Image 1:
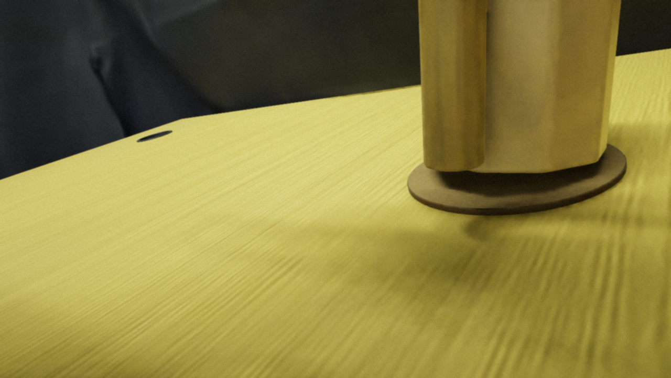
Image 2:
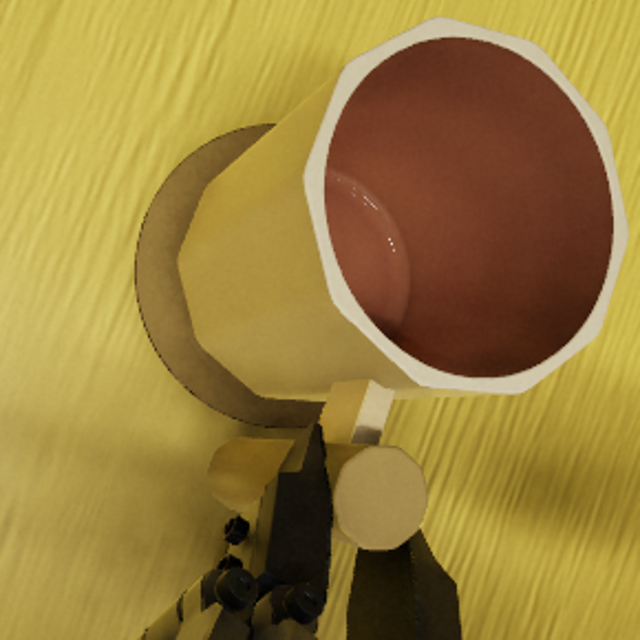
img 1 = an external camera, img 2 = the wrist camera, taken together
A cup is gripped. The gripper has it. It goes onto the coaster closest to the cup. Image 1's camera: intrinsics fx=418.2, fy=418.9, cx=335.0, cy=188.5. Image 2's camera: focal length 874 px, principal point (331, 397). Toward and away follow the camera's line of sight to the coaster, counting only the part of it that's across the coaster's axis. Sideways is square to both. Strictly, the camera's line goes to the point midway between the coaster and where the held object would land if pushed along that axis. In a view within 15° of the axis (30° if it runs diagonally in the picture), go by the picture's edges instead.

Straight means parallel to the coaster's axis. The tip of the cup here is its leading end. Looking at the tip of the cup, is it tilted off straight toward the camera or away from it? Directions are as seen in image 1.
Toward
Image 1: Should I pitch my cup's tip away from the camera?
Yes.
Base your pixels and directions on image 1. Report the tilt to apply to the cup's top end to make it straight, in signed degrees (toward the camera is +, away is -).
+3.8°
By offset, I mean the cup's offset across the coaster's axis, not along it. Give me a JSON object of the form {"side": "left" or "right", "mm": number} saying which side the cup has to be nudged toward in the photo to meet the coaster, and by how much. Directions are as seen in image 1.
{"side": "left", "mm": 2}
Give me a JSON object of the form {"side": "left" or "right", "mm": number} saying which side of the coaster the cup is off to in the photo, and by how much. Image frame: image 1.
{"side": "right", "mm": 2}
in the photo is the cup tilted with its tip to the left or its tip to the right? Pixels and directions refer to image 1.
left
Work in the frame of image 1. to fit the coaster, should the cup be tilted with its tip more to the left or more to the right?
right
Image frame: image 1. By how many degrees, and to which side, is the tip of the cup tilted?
6.8° to the left
